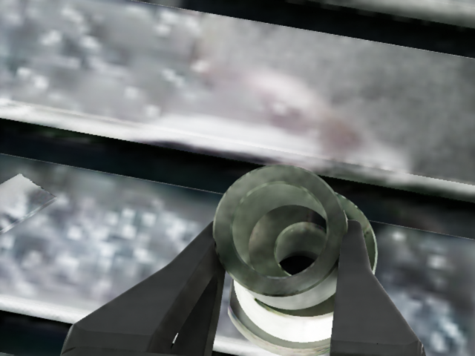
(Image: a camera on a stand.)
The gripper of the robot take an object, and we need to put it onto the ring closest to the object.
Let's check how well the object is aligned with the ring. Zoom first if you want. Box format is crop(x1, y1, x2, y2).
crop(140, 76, 420, 356)
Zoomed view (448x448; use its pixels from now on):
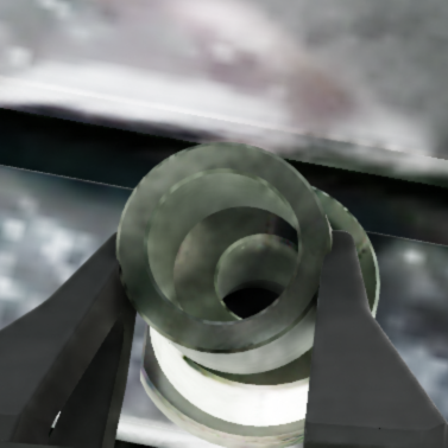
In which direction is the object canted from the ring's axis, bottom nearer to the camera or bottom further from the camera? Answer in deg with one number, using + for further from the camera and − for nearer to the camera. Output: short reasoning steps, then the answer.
Bottom at [243, 275]
30 mm back along its center line: [224, 249]
If it were straight, that would be at [247, 204]
The difference has a component of 43.5 px nearer to the camera
At about 5.76 px/mm, that's 43.5 / 5.76 = 7.6 mm
Its rear end leans asin(7.6 / 30) = 15° that way, so its bottom points further from the camera
Final answer: 15
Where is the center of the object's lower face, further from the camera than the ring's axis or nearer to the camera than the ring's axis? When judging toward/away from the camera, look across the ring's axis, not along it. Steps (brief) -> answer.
Bottom at [243, 275], ring at [264, 279]
Gap along the axis ≈ 6.9 mm
Pushed straight on, it lands at [242, 290]
Its miss has a component of 12.5 px nearer to the camera
Scale that way ≈ 5.33 px/mm
Offset = 12.5 / 5.33 = 2.3 mm
Final answer: Nearer
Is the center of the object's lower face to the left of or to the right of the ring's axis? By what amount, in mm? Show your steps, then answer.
Bottom at [243, 275], ring at [264, 279]
Gap along the axis ≈ 6.9 mm
Pushed straight on, it lands at [242, 290]
Its miss has a component of 20.8 px to the left
Scale that way ≈ 5.77 px/mm
Offset = 20.8 / 5.77 = 3.6 mm
Final answer: 3.6 mm left
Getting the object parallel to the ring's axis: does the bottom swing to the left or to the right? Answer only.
Left
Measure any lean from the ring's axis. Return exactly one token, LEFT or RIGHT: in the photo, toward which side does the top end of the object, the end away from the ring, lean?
LEFT
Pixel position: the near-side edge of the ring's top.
[256, 389]
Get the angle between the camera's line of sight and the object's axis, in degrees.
10
